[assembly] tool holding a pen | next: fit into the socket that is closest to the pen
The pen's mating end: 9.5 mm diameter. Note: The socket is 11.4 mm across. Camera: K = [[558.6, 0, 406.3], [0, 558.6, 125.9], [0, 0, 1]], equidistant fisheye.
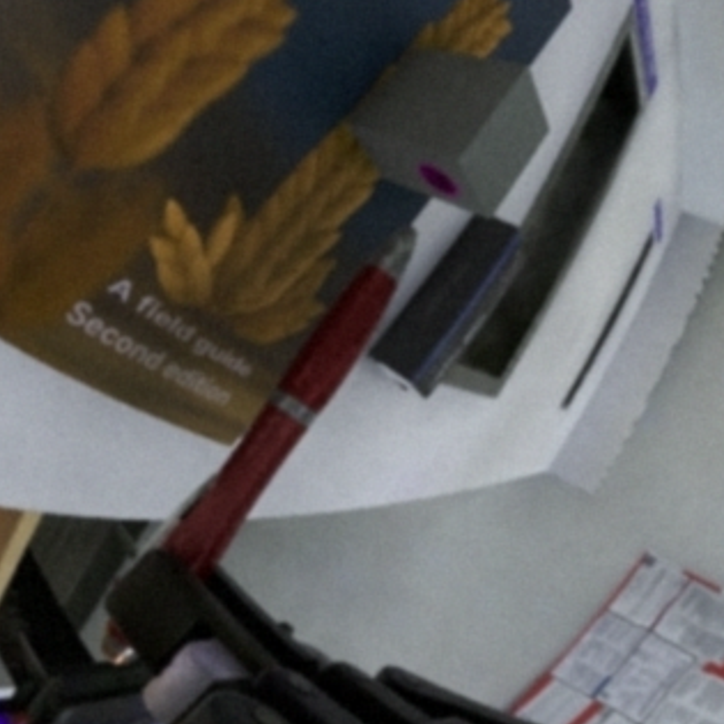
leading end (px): [411, 229]
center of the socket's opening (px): [438, 180]
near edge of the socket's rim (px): [442, 174]
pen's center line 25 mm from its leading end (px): [360, 307]
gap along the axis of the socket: 1.54 cm
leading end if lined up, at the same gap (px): [404, 224]
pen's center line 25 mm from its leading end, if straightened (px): [353, 305]
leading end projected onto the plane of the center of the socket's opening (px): [444, 185]
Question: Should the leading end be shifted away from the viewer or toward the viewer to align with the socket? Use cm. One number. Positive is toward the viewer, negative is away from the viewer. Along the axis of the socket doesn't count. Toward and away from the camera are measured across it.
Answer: 0.00
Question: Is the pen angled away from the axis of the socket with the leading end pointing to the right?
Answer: no
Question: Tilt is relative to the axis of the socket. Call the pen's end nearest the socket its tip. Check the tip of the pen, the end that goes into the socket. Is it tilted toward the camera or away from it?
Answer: Away from it
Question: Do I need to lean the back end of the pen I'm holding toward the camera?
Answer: No.
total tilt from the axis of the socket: 10°
